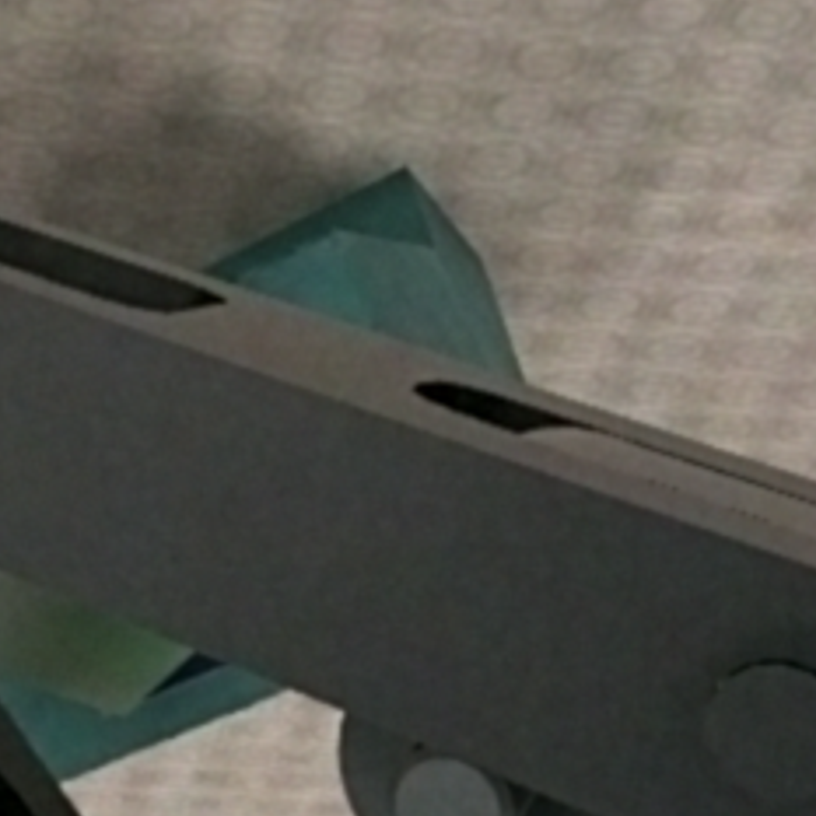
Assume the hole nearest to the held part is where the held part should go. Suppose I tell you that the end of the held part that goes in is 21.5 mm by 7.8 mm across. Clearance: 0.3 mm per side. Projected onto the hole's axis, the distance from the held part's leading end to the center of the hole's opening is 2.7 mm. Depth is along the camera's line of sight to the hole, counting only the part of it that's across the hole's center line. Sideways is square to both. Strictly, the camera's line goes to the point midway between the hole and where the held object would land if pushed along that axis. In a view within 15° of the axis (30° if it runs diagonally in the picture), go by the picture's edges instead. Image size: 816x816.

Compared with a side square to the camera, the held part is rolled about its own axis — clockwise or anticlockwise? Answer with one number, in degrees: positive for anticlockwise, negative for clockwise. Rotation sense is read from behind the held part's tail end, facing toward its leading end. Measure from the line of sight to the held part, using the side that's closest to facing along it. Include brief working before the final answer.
Across its leading end, its midline runs from (107, 687) to (257, 546)
Square to the camera, that would run from (144, 720) to (217, 516)
So it's rolled about 32° clockwise
Final answer: -32
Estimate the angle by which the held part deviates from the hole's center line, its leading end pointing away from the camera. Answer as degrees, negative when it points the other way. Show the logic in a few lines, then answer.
Leading end at (181, 617)
10 mm back along its center line: (120, 594)
If it were straight, that would be at (146, 628)
The difference has a component of 18.0 px further from the camera
At about 9.84 px/mm, that's 18.0 / 9.84 = 1.8 mm
Its tail end leans asin(1.8 / 10) = 10° that way, so its leading end points nearer to the camera
Final answer: -10
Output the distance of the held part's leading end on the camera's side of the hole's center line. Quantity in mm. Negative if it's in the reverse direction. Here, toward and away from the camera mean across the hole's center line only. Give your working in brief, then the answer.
Leading end at (181, 617), hole at (188, 633)
Gap along the axis ≈ 2.7 mm
Pushed straight in, it lands at (190, 615)
Its miss has a component of 7.6 px nearer to the camera
Scale that way ≈ 9.51 px/mm
Offset = 7.6 / 9.51 = 0.8 mm
Final answer: 0.8
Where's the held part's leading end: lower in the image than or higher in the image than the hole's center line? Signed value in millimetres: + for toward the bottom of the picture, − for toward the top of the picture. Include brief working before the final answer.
Leading end at (181, 617), hole at (188, 633)
Gap along the axis ≈ 2.7 mm
Pushed straight in, it lands at (190, 615)
Its miss has a component of 17.0 px toward the top of the picture
Scale that way ≈ 10.22 px/mm
Offset = 17.0 / 10.22 = 1.7 mm
Final answer: -1.7
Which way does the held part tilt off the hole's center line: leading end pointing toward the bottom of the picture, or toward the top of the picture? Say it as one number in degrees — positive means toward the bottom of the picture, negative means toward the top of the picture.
22
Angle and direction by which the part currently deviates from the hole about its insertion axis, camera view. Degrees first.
18° counterclockwise
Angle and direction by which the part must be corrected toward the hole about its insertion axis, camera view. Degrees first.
18° clockwise
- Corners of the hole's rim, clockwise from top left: (76, 635), (268, 551), (305, 631), (110, 713)
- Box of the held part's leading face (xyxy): [90, 517, 277, 717]
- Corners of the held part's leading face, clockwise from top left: (90, 658), (237, 517), (277, 575), (125, 717)
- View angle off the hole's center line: 20 deg
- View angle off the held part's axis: 37 deg
